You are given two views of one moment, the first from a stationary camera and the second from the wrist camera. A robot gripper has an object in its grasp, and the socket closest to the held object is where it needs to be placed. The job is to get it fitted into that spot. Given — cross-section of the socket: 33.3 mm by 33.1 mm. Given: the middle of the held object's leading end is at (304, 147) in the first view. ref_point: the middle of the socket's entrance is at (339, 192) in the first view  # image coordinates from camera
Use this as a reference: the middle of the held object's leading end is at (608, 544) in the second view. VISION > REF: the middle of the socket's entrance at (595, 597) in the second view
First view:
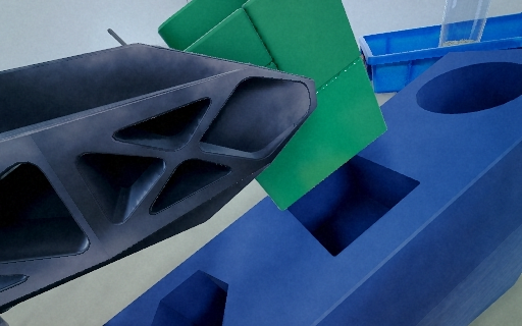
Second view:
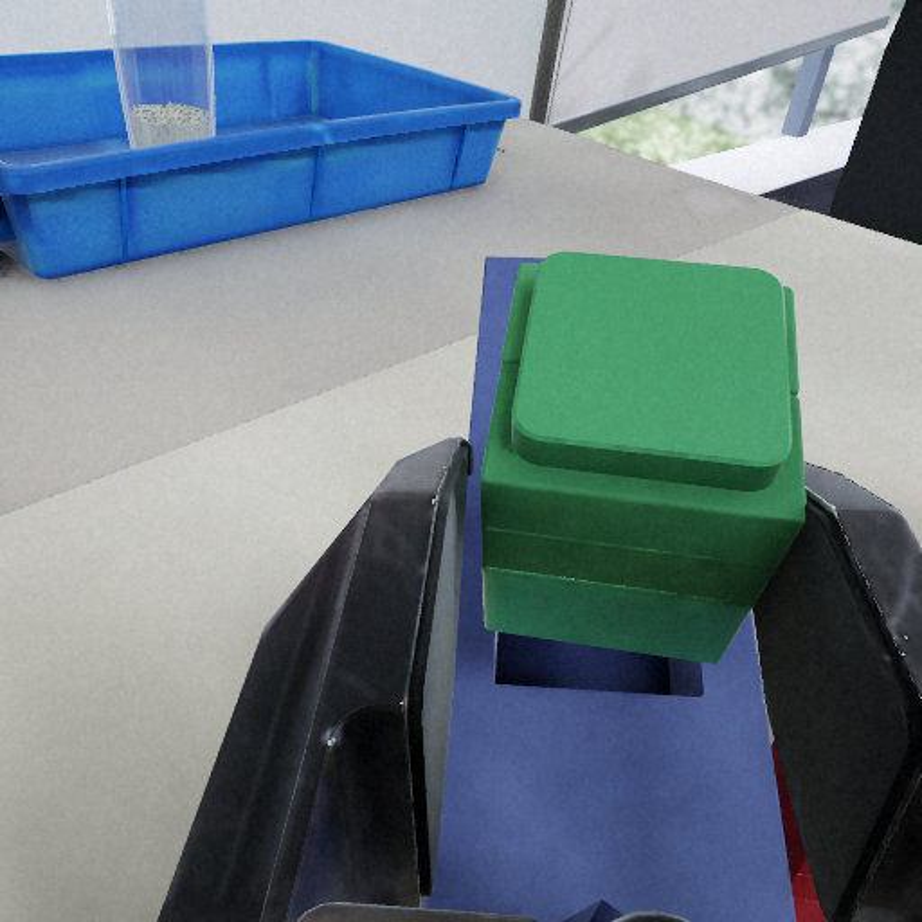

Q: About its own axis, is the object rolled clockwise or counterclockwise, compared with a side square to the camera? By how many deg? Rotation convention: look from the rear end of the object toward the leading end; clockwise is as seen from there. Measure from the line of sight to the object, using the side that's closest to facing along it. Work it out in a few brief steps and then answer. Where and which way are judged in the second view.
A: Across its leading end, its midline runs from (500, 530) to (720, 559)
Square to the camera, that would run from (502, 519) to (719, 571)
So it's rolled about 7° counterclockwise
=> 7 degrees counterclockwise

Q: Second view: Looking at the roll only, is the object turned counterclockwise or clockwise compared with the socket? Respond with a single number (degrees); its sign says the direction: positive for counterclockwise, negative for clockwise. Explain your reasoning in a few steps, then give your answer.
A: Across its leading end, its midline runs from (500, 530) to (720, 559)
Matched to the socket, that would run from (499, 539) to (719, 550)
So it's rolled about 5° clockwise
=> -5

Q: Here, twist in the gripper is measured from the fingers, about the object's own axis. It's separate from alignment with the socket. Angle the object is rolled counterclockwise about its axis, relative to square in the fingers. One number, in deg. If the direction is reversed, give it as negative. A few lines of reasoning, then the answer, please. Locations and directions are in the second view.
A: Across its leading end, its midline runs from (500, 530) to (720, 559)
Square in the fingers, that would run from (499, 540) to (719, 549)
So it's rolled about 6° clockwise
=> -6

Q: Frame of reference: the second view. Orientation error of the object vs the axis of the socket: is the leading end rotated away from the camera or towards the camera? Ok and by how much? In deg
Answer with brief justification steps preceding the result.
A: If it were straight, the object would be seen about 32° from end-on
It's seen about 29° from end-on
Its rear end leans 32 - 29 = 3° towards the camera, so its leading end points away from the camera
=> 3 degrees away

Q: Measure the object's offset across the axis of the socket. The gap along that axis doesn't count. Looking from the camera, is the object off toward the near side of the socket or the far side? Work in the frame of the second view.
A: Near side

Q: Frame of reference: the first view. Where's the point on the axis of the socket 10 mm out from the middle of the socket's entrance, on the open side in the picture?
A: (329, 171)

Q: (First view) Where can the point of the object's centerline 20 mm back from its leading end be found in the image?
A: (268, 90)

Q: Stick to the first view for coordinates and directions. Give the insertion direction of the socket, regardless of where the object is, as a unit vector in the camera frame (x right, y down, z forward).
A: [0.48, 0.72, 0.50]

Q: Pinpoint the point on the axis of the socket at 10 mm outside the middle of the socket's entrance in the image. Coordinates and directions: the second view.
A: (602, 567)

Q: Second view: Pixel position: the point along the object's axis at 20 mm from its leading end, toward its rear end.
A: (625, 469)

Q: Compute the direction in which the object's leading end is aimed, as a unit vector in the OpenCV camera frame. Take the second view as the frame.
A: [0.04, 0.55, 0.83]

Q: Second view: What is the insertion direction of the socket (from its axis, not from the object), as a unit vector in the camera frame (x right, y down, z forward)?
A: [0.03, 0.60, 0.80]

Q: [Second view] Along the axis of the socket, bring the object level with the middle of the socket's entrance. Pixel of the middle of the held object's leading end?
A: (593, 616)

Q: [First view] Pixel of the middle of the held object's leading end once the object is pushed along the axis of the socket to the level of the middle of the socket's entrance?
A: (330, 198)
